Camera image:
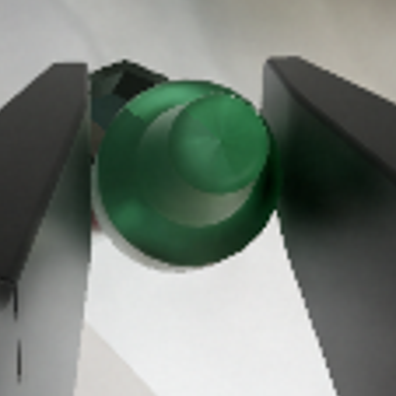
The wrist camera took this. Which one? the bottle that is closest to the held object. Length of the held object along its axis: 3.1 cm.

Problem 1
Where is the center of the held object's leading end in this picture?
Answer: (175, 183)
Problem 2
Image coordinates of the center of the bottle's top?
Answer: (126, 119)
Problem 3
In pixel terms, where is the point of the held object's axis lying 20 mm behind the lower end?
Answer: (191, 156)
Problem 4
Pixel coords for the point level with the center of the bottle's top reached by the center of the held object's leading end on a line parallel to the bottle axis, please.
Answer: (166, 191)
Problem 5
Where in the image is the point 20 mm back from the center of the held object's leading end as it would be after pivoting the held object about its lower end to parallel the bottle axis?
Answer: (222, 147)
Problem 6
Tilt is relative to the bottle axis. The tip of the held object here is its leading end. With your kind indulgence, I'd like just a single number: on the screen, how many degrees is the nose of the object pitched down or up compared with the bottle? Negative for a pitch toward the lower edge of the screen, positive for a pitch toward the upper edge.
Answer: +3°
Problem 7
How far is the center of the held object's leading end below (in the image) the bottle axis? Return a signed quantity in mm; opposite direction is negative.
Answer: +8.8
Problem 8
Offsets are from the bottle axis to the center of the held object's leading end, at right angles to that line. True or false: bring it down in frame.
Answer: False
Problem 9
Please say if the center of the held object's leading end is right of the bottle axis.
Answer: Yes
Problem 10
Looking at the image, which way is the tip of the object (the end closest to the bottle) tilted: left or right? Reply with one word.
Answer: right
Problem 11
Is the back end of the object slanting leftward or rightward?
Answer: It slants leftward.
